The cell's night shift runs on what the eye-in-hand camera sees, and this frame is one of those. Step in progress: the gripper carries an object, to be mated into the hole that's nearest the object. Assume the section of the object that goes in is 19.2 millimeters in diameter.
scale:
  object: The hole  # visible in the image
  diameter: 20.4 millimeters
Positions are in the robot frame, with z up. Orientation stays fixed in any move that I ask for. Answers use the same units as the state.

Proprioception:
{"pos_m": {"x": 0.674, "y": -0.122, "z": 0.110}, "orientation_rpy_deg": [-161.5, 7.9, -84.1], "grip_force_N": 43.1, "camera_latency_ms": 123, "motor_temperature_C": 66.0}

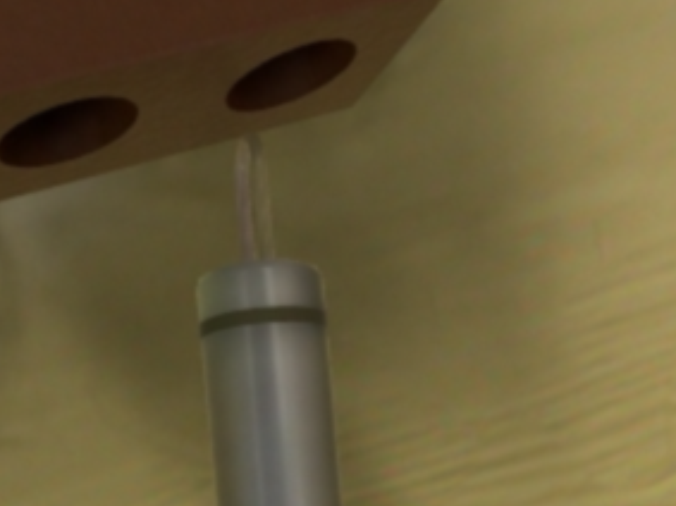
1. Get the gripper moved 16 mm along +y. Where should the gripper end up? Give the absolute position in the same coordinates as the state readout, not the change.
{"x": 0.674, "y": -0.106, "z": 0.110}
